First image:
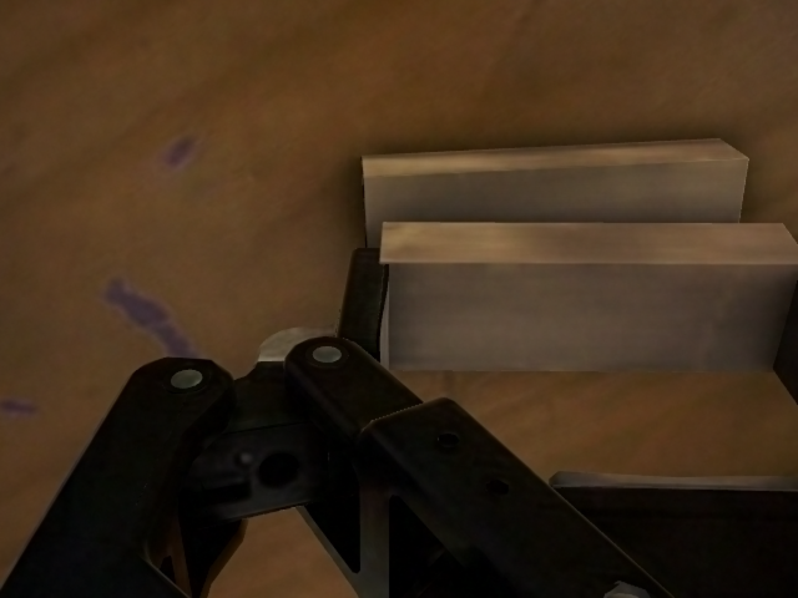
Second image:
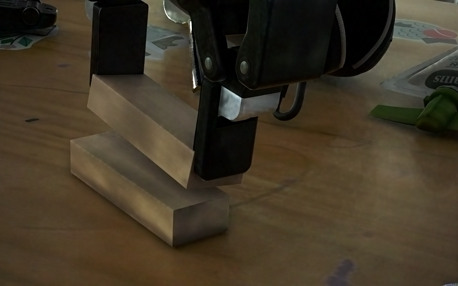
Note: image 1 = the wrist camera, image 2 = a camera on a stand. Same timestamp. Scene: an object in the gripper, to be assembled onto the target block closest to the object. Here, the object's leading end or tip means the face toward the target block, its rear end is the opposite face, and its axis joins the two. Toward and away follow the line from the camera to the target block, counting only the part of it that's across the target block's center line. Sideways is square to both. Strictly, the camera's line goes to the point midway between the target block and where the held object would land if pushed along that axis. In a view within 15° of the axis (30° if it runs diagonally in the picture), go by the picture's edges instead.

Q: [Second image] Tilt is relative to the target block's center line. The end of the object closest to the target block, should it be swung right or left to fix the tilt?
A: It should be swung right.
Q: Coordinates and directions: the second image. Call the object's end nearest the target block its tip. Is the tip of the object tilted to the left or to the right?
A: The tip is tilted to the left.
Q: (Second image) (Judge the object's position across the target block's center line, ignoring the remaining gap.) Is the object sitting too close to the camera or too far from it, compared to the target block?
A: Too far
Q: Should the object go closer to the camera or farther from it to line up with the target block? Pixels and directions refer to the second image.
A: Closer
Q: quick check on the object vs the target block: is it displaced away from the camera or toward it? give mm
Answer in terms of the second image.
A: away from the camera, 6.8 mm
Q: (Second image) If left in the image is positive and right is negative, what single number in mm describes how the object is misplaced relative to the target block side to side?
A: -5.3 mm
